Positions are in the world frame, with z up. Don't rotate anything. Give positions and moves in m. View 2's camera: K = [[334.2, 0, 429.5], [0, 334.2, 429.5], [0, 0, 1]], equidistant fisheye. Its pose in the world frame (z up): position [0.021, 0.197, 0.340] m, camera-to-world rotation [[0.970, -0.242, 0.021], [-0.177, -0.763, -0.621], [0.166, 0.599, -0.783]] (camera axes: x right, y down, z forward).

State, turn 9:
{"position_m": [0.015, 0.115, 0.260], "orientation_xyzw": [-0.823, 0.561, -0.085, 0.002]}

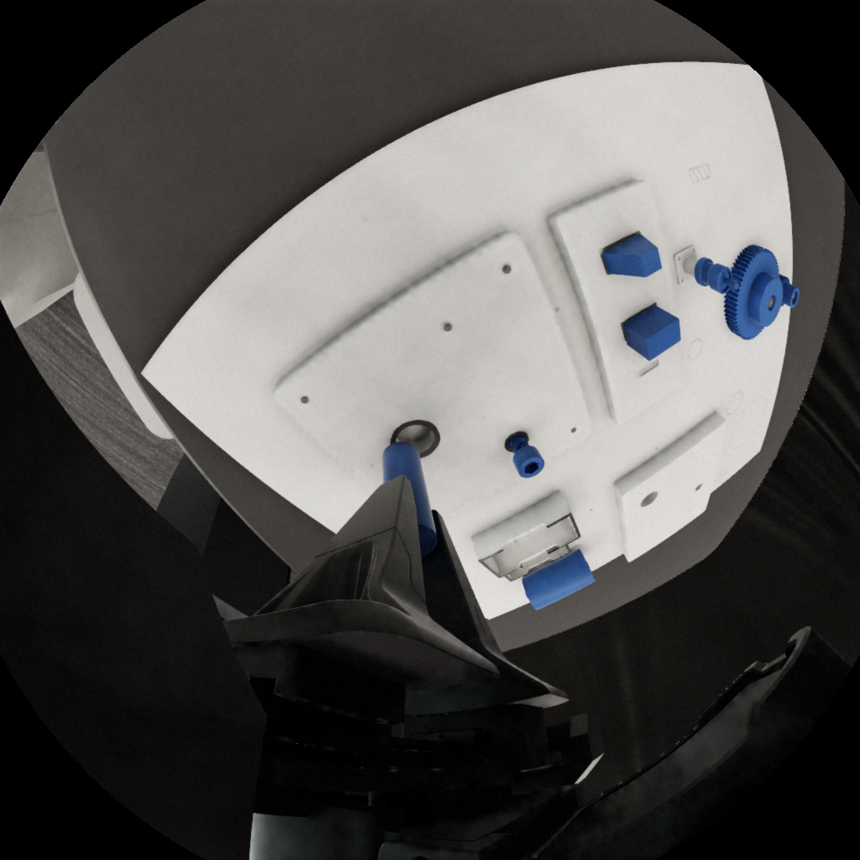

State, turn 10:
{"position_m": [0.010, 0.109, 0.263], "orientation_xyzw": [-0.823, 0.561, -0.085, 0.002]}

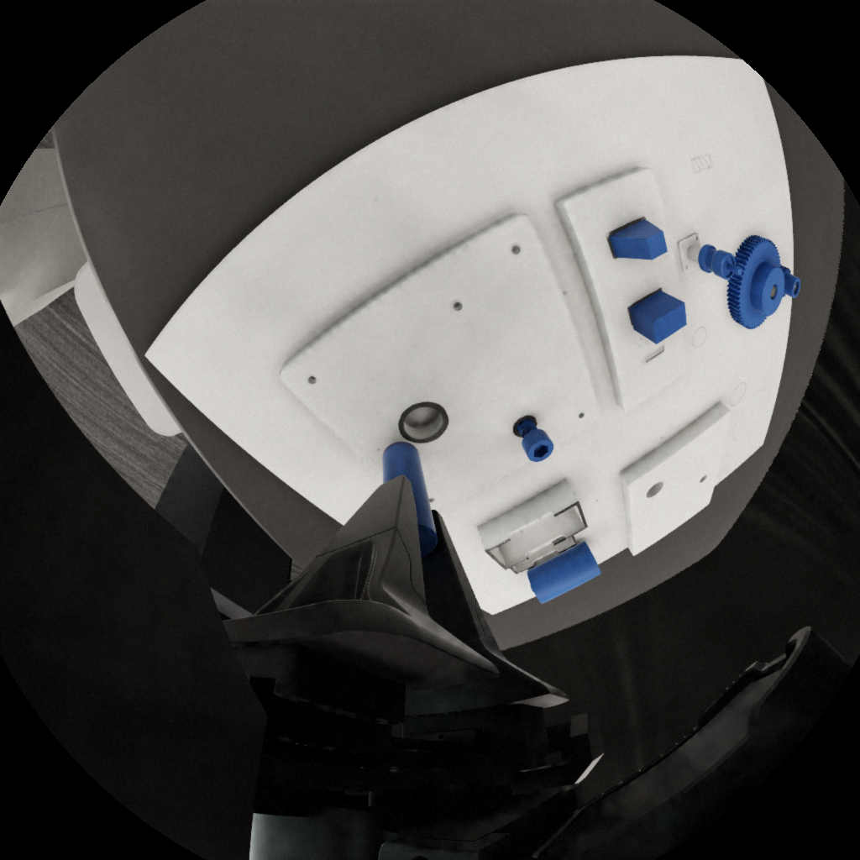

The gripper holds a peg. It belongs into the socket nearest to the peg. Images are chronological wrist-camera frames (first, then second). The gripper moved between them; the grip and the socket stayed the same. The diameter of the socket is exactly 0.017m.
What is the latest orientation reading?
[-0.823, 0.561, -0.085, 0.002]
